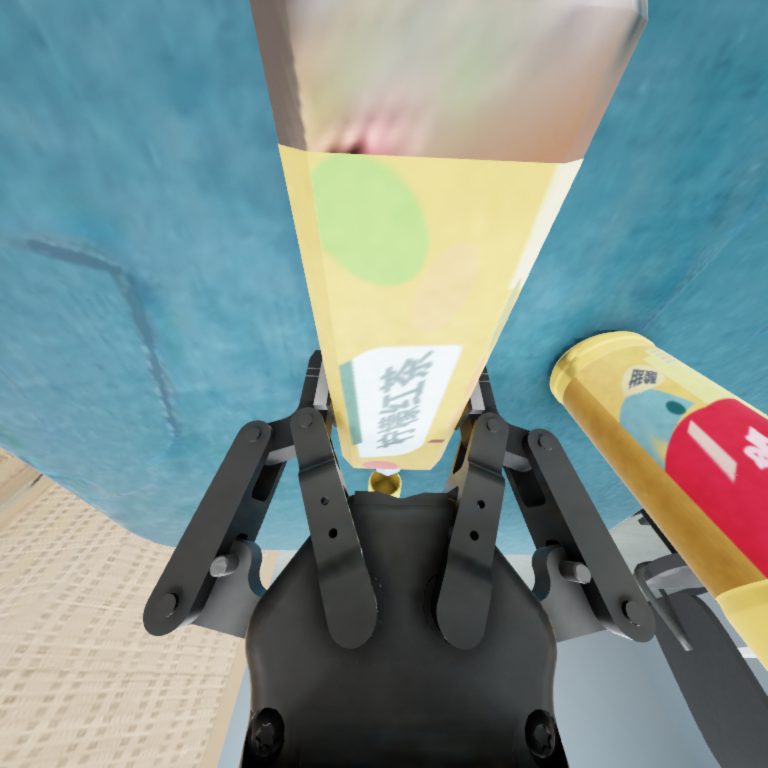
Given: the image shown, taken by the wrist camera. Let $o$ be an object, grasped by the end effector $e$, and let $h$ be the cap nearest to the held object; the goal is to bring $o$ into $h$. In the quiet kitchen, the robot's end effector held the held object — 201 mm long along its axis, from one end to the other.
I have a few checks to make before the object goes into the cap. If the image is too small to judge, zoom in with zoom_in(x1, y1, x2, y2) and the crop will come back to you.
zoom_in(330, 370, 480, 520)
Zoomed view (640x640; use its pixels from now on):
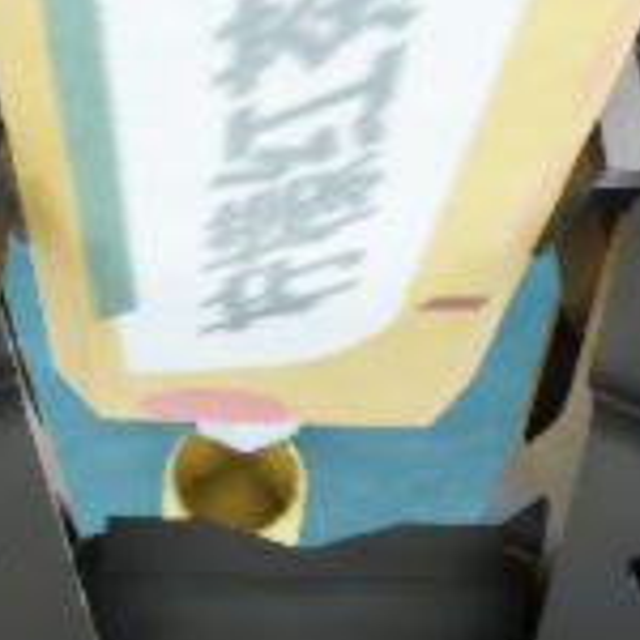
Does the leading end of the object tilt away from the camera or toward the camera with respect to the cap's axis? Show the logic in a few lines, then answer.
Leading end at (247, 387)
50 mm back along its center line: (262, 245)
If it were straight, that would be at (264, 197)
The difference has a component of 44.8 px toward the camera
At about 4.91 px/mm, that's 44.8 / 4.91 = 9.1 mm
Its rear end leans asin(9.1 / 50) = 10° that way, so its leading end points away from the camera
Answer: away
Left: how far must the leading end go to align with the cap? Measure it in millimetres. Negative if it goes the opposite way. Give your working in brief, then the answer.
Leading end at (247, 387), cap at (235, 474)
Gap along the axis ≈ 35.6 mm
Pushed straight in, it lands at (237, 490)
Its miss has a component of 3.3 px right
Scale that way ≈ 4.88 px/mm
Offset = 3.3 / 4.88 = 0.7 mm
Answer: 0.7
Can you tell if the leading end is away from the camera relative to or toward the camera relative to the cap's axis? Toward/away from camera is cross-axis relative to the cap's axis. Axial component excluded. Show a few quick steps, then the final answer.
Leading end at (247, 387), cap at (235, 474)
Gap along the axis ≈ 35.6 mm
Pushed straight in, it lands at (237, 490)
Its miss has a component of 15.1 px toward the camera
Scale that way ≈ 4.54 px/mm
Offset = 15.1 / 4.54 = 3.3 mm
Answer: toward
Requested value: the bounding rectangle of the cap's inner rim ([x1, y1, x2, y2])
[174, 420, 296, 533]
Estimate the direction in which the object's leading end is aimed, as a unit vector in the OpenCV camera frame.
[-0.03, 0.65, 0.76]
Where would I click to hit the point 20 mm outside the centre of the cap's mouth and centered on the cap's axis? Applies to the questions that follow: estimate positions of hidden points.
(240, 419)
